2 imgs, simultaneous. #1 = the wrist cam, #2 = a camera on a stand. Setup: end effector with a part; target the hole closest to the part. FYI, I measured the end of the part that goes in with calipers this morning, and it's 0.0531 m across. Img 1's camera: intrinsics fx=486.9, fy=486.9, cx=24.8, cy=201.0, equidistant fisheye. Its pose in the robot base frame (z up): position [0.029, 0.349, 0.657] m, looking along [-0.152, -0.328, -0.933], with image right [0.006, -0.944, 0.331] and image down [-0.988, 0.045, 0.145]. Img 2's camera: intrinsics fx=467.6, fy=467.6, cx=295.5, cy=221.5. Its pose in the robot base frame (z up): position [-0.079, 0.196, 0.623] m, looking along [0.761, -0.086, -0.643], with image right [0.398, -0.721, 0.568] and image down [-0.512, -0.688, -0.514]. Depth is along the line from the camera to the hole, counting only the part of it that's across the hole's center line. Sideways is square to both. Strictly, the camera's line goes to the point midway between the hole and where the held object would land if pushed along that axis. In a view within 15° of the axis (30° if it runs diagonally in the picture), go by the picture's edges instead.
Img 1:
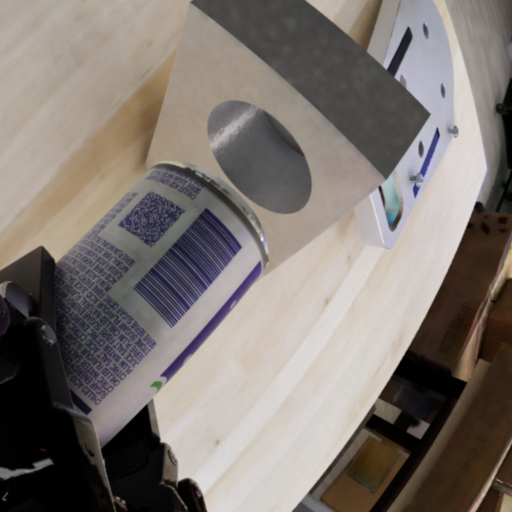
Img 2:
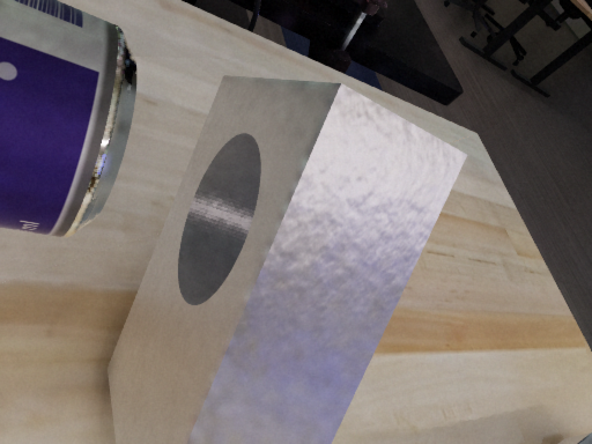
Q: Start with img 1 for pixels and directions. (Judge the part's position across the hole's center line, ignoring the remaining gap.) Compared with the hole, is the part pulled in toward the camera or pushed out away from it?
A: Pulled in
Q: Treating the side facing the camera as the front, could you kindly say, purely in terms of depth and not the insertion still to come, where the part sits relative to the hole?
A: In front of it
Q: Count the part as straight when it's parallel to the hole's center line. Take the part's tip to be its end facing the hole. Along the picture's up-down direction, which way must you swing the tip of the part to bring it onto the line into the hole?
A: Downward
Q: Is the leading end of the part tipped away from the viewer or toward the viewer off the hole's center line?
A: toward
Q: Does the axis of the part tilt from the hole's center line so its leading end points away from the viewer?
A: no
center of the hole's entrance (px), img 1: (256, 159)
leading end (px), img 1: (215, 210)
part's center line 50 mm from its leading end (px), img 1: (117, 315)
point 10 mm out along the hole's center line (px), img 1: (241, 173)
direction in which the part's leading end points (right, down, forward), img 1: [0.72, -0.68, 0.15]
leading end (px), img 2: (107, 138)
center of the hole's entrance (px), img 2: (214, 216)
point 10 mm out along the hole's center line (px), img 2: (183, 206)
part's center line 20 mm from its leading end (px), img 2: (17, 112)
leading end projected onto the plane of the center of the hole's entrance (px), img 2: (233, 185)
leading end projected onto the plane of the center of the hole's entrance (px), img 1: (275, 153)
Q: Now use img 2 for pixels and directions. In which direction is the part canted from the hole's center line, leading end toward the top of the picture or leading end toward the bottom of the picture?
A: up
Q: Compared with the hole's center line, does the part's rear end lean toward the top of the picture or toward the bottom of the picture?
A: down
